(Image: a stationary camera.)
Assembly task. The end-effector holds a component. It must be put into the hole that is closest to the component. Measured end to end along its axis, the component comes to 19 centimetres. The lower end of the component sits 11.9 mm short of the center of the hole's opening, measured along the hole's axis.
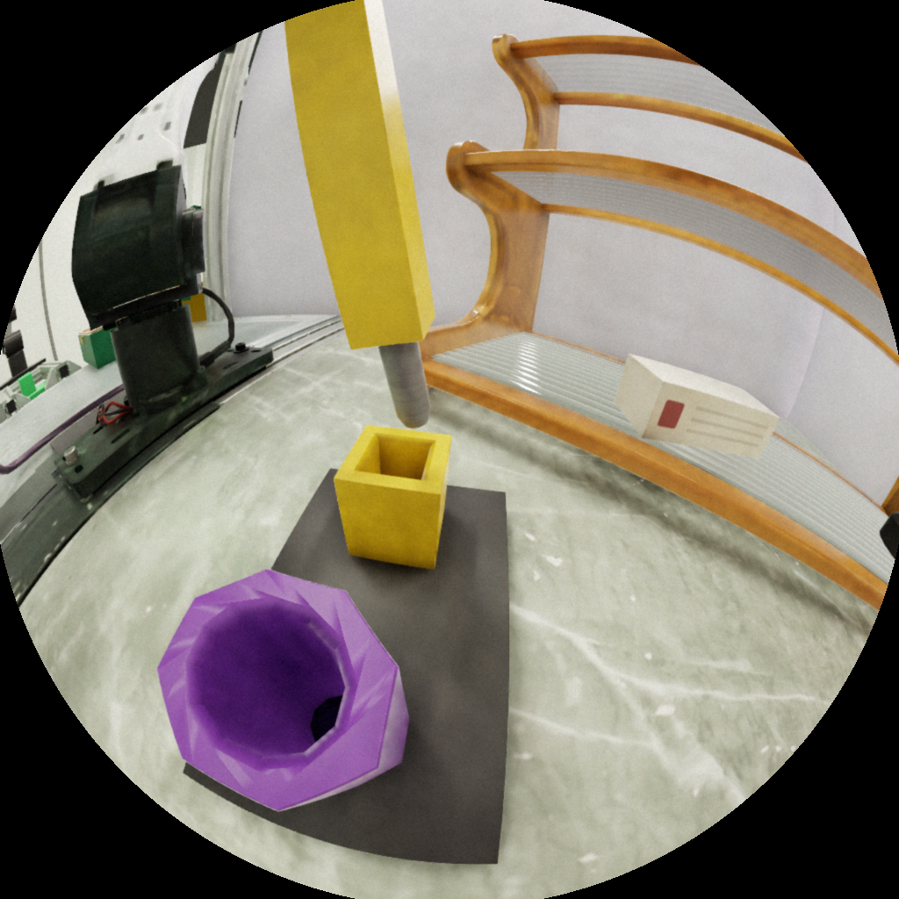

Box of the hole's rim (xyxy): [356, 433, 434, 478]
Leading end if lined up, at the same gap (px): (397, 413)
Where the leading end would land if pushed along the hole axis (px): (415, 463)
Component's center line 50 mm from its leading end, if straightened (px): (430, 190)
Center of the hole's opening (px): (397, 454)
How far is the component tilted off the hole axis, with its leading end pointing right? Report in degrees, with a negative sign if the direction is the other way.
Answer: +13
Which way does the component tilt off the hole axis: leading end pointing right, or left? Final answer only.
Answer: Right
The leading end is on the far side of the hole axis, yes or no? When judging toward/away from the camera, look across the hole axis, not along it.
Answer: No
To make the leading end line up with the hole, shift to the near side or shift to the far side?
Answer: Far side
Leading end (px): (416, 421)
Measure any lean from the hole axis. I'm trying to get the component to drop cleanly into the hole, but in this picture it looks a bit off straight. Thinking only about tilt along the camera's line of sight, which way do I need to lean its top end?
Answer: Away from the camera
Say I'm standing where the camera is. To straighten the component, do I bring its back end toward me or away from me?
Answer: Away
